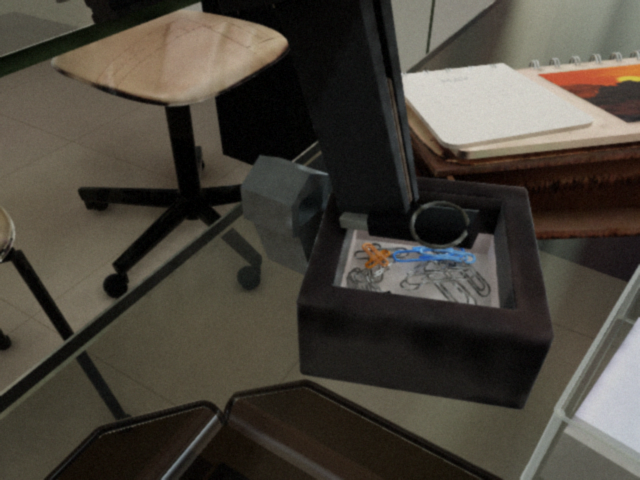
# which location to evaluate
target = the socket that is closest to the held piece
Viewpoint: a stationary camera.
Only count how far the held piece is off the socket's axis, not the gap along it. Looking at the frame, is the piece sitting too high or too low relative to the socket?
Too high
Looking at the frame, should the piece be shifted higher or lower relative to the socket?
Lower
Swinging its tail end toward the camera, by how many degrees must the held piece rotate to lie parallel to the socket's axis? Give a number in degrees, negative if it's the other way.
-3.4
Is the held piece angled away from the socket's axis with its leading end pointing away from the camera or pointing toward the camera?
Away
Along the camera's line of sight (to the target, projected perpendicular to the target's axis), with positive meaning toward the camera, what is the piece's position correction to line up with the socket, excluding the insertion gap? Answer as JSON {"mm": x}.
{"mm": -4.1}
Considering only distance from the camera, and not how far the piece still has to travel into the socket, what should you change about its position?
Move it farther from the camera
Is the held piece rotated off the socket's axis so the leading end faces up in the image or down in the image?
Down
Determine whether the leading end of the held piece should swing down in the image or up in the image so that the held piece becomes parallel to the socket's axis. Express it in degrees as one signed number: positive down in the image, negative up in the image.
-12.3
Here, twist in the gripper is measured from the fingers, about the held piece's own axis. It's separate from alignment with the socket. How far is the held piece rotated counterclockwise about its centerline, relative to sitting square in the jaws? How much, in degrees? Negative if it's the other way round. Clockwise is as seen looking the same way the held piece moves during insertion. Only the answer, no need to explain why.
-1.0
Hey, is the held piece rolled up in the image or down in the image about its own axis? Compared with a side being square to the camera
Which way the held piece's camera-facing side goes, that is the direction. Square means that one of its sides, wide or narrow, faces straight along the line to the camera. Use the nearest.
Down
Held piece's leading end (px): [346, 214]
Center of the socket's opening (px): [311, 205]
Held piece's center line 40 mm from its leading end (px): [454, 227]
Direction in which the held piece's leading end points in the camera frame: [-0.87, -0.13, 0.47]
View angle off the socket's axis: 62.9°
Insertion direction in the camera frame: [-0.84, -0.34, 0.42]
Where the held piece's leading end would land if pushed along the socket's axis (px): [307, 200]
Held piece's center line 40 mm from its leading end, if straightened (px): [449, 252]
